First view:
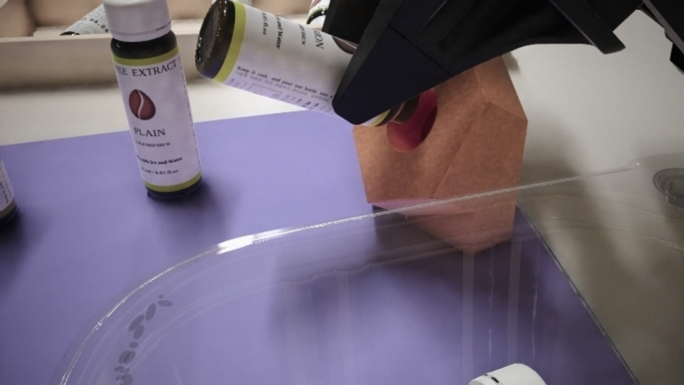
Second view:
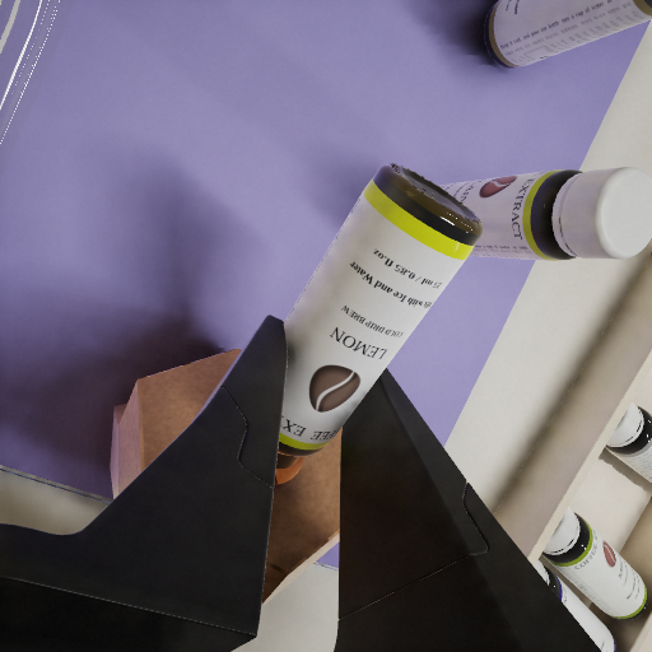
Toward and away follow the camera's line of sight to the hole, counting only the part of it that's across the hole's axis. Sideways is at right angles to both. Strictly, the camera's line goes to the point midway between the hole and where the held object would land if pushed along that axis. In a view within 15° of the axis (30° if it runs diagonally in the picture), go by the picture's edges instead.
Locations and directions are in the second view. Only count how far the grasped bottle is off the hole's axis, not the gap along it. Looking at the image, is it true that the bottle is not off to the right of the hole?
No
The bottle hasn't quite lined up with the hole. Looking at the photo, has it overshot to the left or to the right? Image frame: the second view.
It has overshot to the right.
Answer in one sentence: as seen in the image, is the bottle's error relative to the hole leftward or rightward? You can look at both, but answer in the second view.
Its error is rightward.
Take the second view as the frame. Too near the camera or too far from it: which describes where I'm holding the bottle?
Too near the camera.
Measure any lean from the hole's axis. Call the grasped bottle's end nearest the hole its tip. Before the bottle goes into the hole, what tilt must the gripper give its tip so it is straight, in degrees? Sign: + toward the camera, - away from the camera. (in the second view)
-7.4°
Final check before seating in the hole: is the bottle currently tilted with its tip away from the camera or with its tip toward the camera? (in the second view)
It is tilted with its tip 7.4° toward the camera.
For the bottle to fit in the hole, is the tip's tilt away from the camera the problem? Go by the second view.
No
